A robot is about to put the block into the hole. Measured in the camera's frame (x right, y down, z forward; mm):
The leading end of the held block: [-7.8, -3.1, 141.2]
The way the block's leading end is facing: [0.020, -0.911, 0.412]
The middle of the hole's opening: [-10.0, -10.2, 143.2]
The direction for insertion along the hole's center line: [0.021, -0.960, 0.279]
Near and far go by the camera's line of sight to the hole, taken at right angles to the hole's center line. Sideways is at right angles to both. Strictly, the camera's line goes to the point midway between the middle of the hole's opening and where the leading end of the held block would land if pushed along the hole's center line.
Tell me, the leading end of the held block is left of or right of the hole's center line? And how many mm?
2 mm right
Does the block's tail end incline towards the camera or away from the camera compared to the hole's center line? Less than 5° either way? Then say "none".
towards
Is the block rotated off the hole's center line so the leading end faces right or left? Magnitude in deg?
1° right
